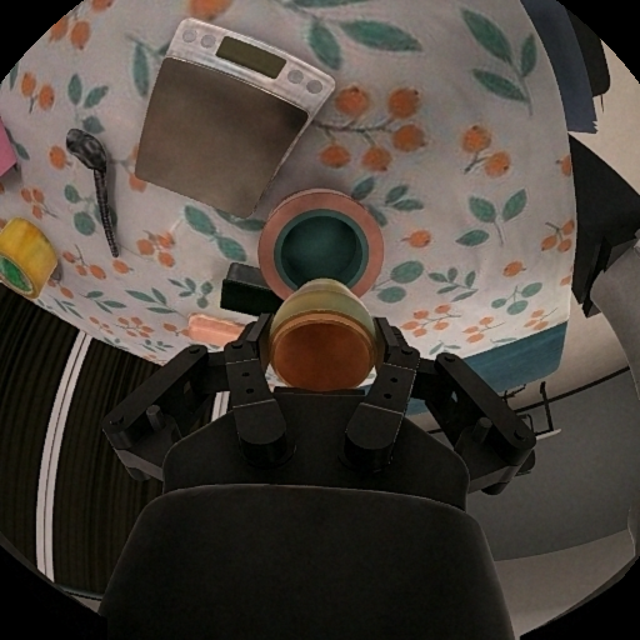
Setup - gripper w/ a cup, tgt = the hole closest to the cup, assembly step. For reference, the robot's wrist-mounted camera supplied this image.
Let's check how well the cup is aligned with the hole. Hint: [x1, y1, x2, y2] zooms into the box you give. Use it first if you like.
[210, 150, 460, 400]
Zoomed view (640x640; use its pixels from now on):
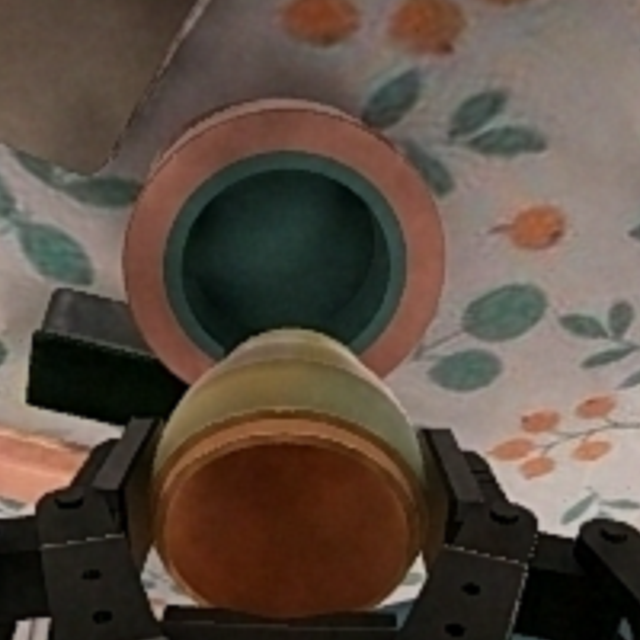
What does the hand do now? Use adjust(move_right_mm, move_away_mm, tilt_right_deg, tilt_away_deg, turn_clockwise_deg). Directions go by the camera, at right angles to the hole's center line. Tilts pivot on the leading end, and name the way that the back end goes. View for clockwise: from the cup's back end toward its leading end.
adjust(4.0, -24.5, 5, 0, 0)
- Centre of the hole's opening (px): (286, 271)
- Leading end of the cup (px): (292, 398)
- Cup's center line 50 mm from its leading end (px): (286, 525)
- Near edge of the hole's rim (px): (269, 170)
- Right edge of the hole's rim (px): (389, 256)
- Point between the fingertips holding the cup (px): (289, 467)
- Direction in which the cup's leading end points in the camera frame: [0.03, -0.54, 0.84]
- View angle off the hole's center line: 19°
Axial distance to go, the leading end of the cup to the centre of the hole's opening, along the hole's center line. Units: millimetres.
Unclear from this far: probably 19 to 39 mm. A closer look would help.
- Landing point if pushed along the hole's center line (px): (285, 352)
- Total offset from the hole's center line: 24.8 mm
